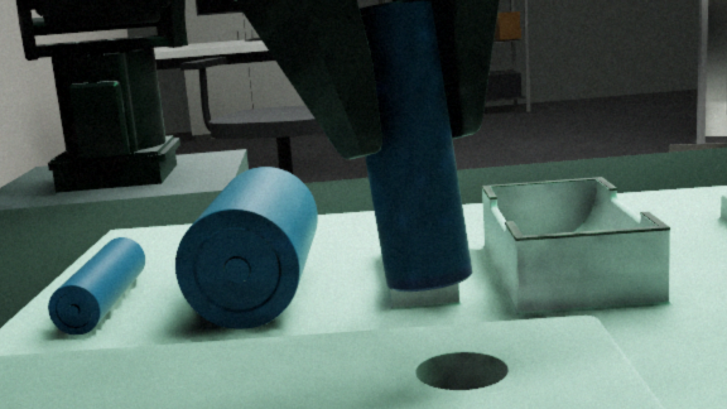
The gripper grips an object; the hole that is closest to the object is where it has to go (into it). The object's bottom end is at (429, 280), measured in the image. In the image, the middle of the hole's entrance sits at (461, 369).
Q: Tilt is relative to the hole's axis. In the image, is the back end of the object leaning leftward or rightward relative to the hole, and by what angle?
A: Leftward, 5.8°

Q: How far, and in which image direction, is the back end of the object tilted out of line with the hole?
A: 5.8° to the left

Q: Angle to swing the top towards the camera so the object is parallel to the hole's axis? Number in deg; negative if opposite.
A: 5.5

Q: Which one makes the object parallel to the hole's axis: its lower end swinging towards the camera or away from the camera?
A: away

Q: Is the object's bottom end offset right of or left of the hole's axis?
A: left

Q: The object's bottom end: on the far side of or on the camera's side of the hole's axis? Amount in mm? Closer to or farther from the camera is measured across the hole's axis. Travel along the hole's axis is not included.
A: far side, 1.2 mm

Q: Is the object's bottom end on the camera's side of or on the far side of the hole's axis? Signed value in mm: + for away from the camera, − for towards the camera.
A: 1.2

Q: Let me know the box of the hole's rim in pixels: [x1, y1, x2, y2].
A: [416, 352, 507, 389]

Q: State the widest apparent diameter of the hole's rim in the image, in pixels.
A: 91 px

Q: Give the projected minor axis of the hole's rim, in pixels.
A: 37 px

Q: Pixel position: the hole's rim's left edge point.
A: (415, 371)

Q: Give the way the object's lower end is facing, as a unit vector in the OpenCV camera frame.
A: [0.17, 0.98, 0.14]

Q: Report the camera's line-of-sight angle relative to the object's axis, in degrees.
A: 77.6°

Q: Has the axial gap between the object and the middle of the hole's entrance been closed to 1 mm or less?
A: no

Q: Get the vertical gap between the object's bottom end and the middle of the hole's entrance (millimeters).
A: 17.1 mm

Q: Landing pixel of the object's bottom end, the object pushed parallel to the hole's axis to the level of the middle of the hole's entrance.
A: (435, 368)

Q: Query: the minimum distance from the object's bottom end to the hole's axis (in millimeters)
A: 5.0 mm
